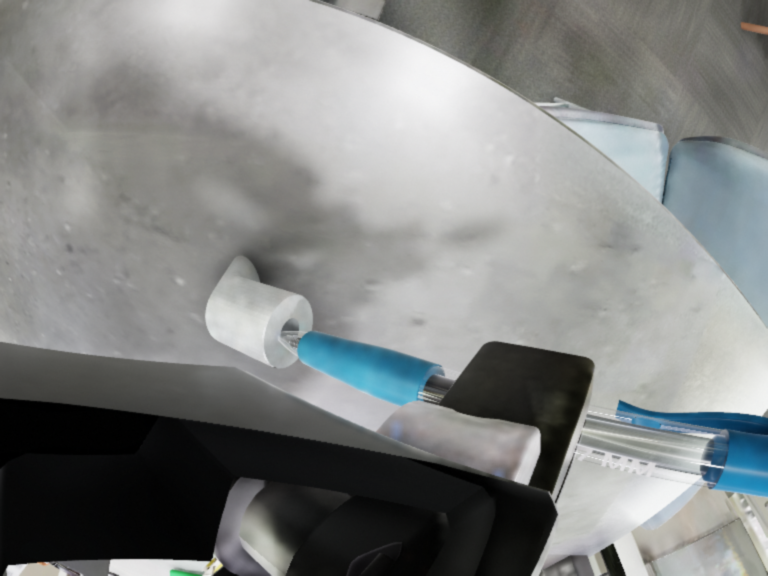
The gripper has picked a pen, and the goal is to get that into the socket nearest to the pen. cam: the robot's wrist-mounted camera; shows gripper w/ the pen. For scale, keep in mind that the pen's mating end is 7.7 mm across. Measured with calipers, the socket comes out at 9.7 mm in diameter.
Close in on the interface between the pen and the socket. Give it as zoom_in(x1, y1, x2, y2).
zoom_in(210, 270, 370, 430)
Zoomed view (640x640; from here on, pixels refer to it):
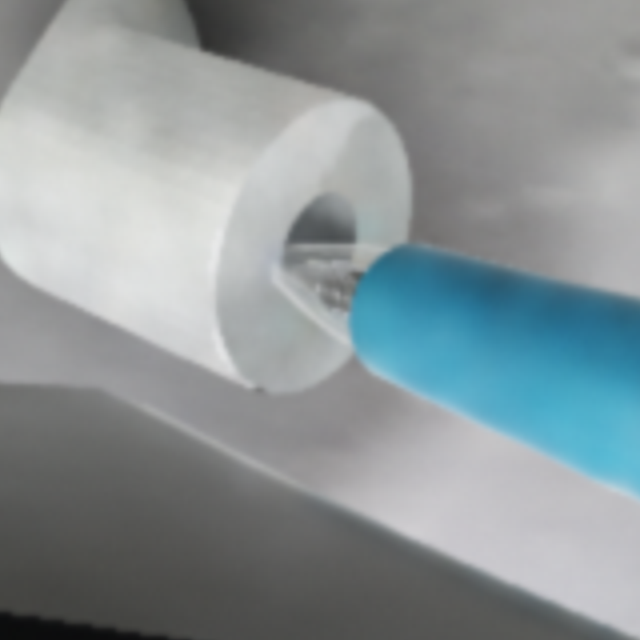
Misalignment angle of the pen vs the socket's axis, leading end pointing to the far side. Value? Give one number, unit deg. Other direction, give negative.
+17
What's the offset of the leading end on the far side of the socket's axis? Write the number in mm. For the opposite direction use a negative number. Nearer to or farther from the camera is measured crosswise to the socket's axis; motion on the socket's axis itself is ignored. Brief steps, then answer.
Leading end at [288, 266], socket at [320, 249]
Gap along the axis ≈ 2.0 mm
Pushed straight in, it lands at [269, 259]
Its miss has a component of 44.2 px to the near side
Scale that way ≈ 7.39 px/mm
Offset = 44.2 / 7.39 = 6.0 mm
Answer: -6.0
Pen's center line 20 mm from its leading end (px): [455, 330]
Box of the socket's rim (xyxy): [281, 191, 357, 305]
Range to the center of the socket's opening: 12.0 cm
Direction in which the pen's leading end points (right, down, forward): [-0.76, -0.12, 0.64]
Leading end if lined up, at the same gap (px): [339, 256]
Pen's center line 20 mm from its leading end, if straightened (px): [503, 348]
